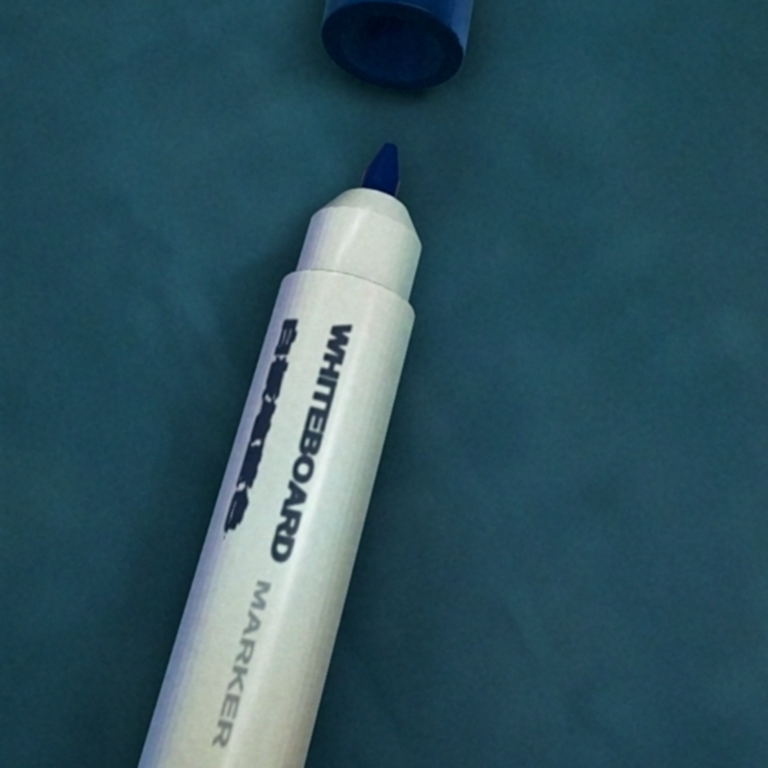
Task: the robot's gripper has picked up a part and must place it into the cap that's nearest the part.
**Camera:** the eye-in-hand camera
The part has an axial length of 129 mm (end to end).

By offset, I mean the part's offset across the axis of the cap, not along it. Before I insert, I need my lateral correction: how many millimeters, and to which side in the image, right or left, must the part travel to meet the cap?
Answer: 2 mm, left
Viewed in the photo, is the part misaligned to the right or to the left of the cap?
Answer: Right
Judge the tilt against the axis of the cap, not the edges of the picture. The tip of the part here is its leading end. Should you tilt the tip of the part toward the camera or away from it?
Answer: toward
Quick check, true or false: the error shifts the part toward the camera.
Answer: True
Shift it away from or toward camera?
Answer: Away
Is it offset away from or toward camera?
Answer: Toward
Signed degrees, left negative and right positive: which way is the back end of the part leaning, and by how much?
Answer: -4°
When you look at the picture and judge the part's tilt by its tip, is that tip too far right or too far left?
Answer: The tip is too far right.
